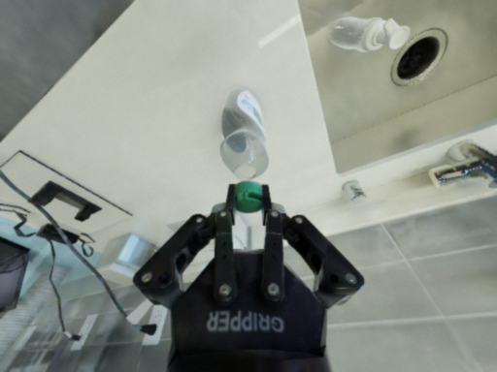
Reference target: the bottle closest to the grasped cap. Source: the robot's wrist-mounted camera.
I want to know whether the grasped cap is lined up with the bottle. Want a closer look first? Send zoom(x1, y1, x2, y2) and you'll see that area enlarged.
zoom(190, 140, 290, 240)
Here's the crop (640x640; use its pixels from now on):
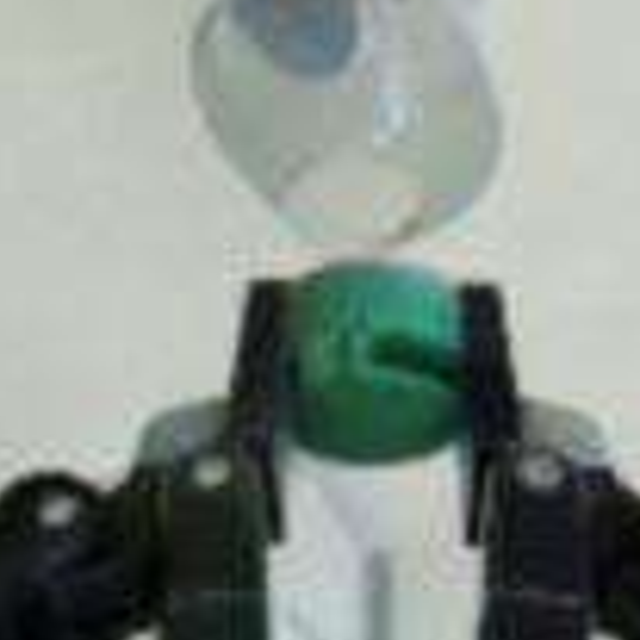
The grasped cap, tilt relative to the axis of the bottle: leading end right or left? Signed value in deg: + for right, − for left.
+1.2
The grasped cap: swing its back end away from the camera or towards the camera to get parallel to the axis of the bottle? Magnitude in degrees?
towards, 10.6°
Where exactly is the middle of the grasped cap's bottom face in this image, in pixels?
[372, 311]
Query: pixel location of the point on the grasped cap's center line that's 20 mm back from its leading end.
[371, 422]
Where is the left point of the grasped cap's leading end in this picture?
[279, 311]
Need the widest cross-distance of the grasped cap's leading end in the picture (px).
186 px
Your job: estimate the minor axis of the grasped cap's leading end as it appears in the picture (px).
104 px
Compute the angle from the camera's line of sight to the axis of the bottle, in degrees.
39.4°
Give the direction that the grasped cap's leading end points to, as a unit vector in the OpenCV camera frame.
[0.00, -0.82, 0.57]
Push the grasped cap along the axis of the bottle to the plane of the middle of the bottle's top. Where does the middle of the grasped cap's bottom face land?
[369, 206]
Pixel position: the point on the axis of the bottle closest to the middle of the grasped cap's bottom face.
[352, 302]
